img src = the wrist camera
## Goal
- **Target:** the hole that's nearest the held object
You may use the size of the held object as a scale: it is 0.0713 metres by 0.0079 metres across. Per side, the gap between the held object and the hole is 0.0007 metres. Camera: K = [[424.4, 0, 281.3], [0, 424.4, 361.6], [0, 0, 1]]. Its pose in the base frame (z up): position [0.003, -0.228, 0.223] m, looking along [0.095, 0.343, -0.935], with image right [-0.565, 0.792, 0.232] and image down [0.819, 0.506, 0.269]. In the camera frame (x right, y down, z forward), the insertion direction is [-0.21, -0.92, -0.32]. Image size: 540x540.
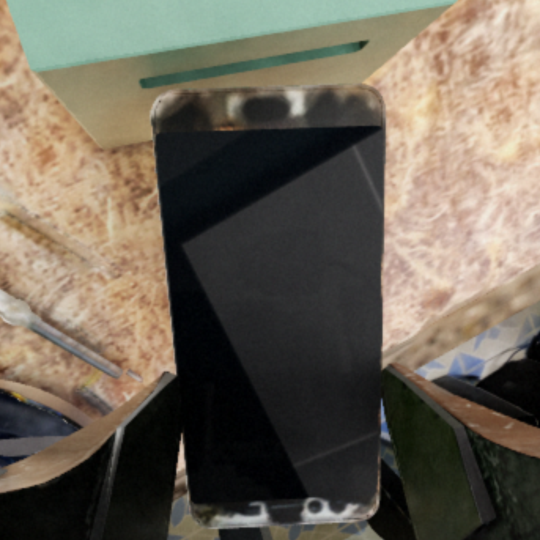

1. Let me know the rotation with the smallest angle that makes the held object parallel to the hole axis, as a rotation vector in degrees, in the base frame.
[-2, 2, 11]
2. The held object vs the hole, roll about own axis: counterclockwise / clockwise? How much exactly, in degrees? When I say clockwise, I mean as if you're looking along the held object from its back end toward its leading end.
11 degrees counterclockwise
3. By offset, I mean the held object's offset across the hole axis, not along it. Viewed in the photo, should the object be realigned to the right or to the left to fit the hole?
Left
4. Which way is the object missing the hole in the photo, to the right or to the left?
It's missing it to the right.
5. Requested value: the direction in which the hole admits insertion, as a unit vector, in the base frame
[-0.67, -0.74, 0.00]
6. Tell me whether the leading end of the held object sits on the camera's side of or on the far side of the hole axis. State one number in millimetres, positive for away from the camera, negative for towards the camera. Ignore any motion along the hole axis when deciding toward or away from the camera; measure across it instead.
-5.3
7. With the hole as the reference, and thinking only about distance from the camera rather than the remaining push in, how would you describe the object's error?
Closer to the camera than the target
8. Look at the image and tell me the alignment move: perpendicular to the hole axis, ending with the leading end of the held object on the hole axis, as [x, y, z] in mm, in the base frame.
[0.3, -0.2, -5.6]
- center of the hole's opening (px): [257, 64]
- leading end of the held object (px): [267, 89]
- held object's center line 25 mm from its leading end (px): [271, 178]
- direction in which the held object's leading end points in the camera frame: [-0.04, -0.97, -0.23]
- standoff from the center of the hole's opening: 8.6 mm
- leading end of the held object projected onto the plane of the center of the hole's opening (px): [261, 56]
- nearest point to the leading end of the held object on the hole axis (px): [263, 95]
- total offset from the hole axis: 5.6 mm
